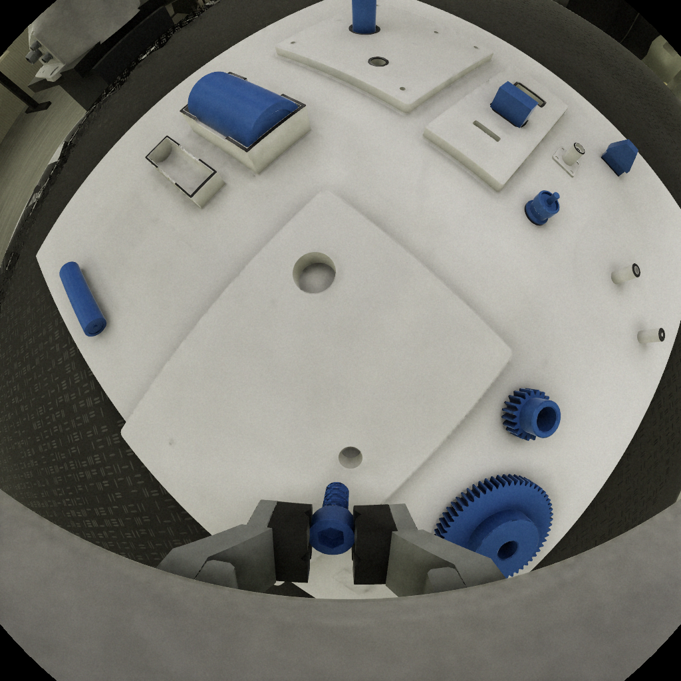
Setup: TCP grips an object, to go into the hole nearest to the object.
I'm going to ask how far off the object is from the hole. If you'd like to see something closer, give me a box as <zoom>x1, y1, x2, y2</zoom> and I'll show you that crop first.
<zoom>280, 420, 400, 540</zoom>
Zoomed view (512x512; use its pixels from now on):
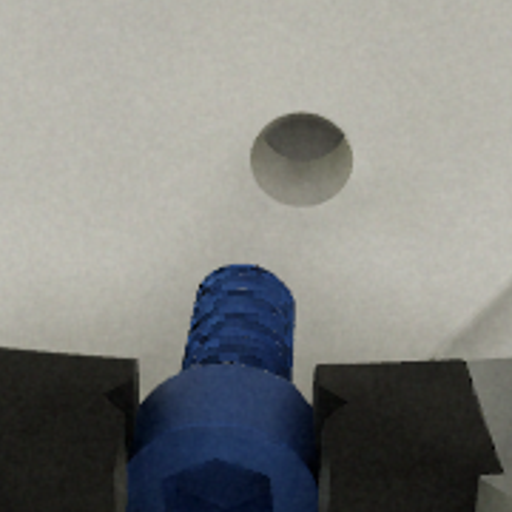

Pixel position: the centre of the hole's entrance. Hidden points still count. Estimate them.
x=301, y=160

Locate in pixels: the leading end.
x=245, y=305

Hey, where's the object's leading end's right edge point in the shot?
x=296, y=309

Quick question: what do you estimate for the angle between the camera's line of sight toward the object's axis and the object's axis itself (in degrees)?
28

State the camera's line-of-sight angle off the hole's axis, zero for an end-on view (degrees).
18

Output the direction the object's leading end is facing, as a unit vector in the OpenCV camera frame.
[0.05, 0.01, 1.00]

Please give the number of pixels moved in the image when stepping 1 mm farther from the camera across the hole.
10.4

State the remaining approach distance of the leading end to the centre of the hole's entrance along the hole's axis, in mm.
14.1 mm

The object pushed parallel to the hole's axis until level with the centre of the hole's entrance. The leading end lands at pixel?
x=254, y=242

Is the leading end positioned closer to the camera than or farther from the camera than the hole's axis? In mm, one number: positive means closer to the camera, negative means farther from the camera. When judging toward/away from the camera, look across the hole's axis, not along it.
-8.5

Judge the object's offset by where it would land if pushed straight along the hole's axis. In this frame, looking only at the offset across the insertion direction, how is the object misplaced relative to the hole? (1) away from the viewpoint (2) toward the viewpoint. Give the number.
1

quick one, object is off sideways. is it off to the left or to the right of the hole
to the left

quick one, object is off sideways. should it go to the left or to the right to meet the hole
to the right

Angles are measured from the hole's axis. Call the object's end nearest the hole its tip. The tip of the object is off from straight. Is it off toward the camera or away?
toward

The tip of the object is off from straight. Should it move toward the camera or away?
away
